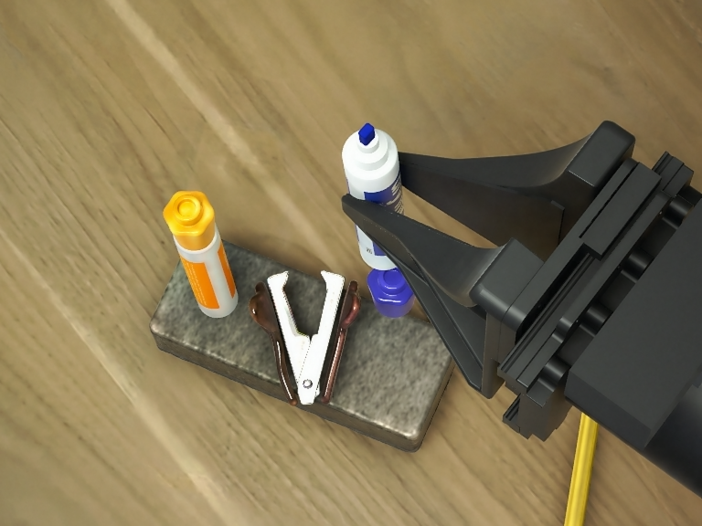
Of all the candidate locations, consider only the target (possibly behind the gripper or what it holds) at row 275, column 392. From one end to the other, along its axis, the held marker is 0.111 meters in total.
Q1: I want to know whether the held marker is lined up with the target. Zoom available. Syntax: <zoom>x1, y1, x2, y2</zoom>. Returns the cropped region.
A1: <zoom>340, 220, 440, 320</zoom>
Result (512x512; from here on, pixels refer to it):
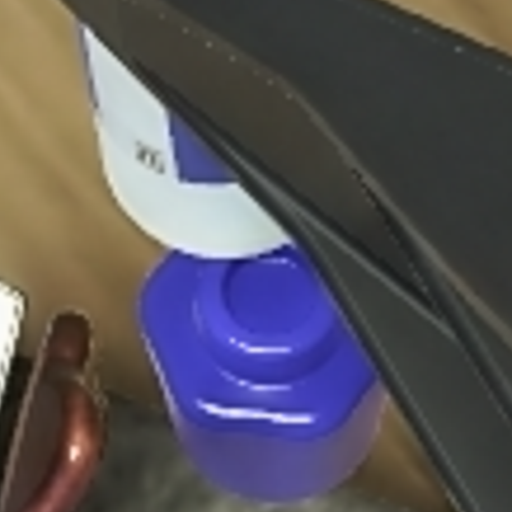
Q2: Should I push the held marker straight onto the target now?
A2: No. Move the held marker 2.2 mm right and 0.9 mm closer to the camera. Then slide it straight on.
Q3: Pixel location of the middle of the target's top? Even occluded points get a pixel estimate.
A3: (269, 287)
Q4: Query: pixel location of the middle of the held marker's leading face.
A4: (227, 140)
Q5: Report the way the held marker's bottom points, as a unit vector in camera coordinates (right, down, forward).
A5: [0.07, 0.32, 0.95]
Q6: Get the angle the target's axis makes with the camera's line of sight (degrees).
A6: 17 deg
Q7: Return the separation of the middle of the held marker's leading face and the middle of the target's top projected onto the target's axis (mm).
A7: 32.0 mm
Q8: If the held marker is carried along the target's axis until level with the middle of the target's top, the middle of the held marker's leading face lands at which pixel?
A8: (238, 278)
